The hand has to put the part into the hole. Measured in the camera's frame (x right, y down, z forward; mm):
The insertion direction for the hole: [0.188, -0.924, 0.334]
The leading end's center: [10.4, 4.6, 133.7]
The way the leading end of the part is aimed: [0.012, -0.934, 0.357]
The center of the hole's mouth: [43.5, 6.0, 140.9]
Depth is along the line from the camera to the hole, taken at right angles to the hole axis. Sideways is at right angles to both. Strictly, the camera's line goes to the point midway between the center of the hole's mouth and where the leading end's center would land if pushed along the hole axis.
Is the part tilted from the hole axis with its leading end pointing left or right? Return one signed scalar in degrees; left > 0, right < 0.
10

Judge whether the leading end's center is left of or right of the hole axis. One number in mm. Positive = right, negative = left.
-31.0

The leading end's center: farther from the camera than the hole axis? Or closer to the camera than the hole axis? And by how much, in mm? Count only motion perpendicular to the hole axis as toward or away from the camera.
closer, 11.8 mm
